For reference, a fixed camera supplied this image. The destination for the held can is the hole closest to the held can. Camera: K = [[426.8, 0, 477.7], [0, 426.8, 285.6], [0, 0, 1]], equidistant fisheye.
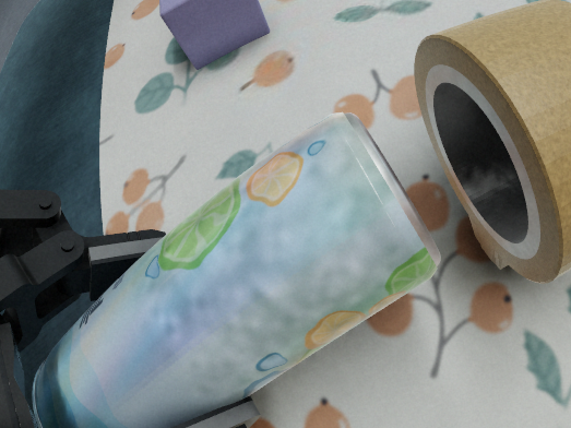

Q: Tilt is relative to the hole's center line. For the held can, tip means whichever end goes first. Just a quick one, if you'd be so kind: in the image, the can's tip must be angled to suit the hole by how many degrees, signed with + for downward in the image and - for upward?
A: +4°
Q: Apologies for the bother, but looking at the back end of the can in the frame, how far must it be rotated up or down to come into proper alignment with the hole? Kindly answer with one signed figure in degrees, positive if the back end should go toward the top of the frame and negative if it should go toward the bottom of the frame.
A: +4°
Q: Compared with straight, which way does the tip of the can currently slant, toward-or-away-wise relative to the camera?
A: Toward the camera
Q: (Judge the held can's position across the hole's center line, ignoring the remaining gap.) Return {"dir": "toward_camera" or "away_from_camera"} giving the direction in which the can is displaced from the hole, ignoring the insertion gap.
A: {"dir": "toward_camera"}
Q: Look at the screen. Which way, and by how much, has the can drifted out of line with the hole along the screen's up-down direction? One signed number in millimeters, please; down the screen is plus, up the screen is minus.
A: -5.2 mm
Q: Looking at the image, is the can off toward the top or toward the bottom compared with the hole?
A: It's off toward the top of the image.
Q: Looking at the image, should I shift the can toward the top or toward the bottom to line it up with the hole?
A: Shift it toward the bottom of the image.
